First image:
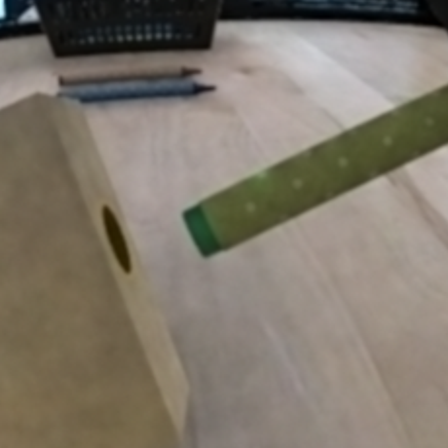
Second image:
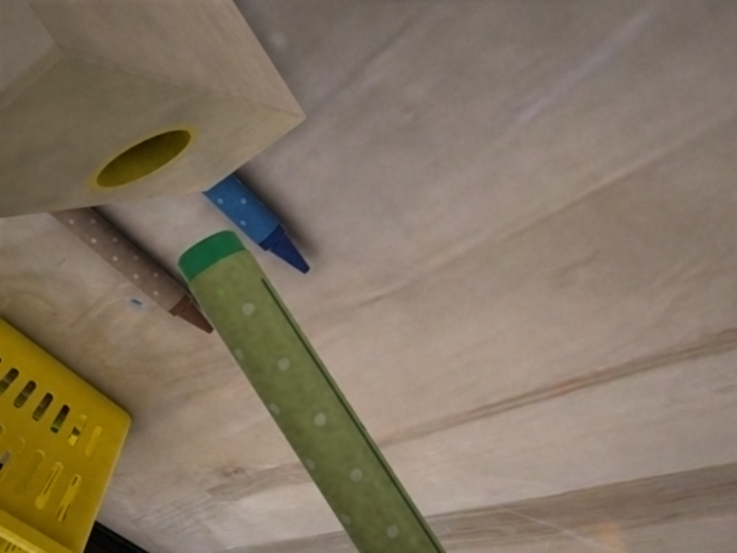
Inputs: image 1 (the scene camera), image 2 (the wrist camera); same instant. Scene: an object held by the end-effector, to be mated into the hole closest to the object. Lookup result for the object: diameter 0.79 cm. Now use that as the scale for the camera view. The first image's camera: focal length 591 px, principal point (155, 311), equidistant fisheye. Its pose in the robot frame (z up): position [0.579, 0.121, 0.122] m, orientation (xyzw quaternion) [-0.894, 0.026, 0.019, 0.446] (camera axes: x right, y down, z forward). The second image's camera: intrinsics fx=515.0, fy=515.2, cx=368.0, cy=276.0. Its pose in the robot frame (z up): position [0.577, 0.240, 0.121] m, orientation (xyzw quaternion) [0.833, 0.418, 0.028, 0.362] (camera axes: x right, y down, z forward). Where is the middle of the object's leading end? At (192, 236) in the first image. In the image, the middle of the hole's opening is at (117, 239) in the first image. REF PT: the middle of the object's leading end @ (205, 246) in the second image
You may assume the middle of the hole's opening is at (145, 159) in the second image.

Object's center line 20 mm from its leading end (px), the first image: (319, 174)
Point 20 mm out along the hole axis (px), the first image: (248, 193)
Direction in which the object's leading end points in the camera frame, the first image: [-0.88, 0.43, 0.19]
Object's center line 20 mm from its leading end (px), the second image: (300, 394)
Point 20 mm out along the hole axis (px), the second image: (251, 315)
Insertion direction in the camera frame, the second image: [-0.54, -0.84, -0.10]
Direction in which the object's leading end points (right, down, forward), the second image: [-0.55, -0.84, 0.02]
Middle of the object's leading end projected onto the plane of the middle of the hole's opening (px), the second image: (151, 166)
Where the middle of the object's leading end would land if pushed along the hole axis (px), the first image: (122, 260)
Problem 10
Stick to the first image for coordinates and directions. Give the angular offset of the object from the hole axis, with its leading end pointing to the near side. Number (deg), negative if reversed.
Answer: +1
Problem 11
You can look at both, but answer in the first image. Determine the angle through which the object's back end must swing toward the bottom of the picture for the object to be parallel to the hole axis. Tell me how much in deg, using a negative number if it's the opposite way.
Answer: +7
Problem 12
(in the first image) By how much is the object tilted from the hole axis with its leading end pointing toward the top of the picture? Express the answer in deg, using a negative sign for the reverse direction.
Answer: -7
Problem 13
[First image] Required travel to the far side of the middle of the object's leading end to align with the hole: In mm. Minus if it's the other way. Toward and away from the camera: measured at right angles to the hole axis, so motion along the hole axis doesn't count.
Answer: +1.1
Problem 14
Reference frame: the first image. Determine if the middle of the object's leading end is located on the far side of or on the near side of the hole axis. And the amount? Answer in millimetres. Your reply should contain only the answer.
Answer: 1.1 mm to the near side
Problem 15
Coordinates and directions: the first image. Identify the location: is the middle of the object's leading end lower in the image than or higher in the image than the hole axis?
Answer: Lower
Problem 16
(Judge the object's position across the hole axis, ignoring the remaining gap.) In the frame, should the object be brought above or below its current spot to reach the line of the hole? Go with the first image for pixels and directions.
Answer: Above
